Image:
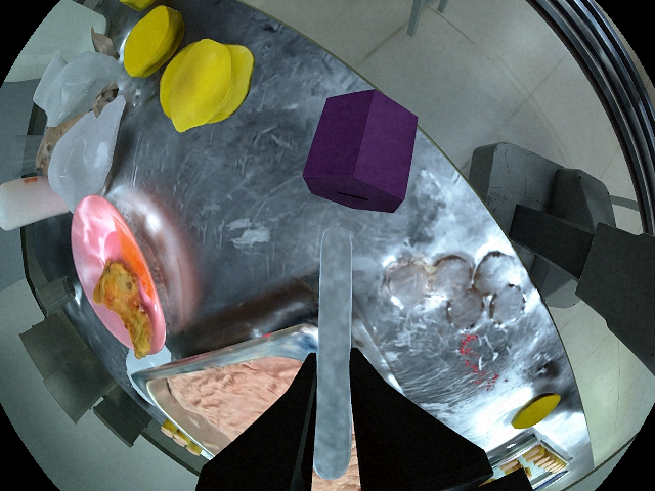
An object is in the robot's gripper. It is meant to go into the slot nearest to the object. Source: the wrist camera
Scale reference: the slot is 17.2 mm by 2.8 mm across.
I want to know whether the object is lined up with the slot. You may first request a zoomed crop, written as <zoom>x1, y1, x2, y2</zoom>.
<zoom>270, 180, 460, 370</zoom>
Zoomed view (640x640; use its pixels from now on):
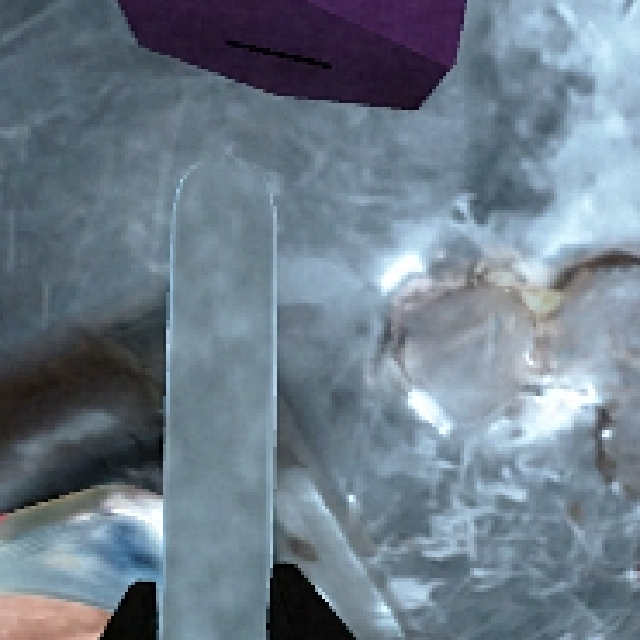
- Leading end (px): [224, 156]
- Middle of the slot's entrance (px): [277, 54]
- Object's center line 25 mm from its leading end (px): [222, 314]
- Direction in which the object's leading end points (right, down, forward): [0.03, -0.95, 0.31]
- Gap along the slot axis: 17.2 mm
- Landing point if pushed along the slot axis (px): [251, 52]
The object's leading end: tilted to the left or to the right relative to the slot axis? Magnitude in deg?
13 degrees left
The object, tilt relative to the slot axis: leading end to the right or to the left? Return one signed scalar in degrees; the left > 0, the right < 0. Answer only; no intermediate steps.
13
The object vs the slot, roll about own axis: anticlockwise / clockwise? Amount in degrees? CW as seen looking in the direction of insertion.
1 degree clockwise
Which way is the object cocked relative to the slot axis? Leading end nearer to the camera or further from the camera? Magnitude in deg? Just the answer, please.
15 degrees further
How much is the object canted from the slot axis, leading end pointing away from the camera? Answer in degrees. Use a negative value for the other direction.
15
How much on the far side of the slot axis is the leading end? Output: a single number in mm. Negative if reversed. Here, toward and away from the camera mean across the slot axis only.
2.6
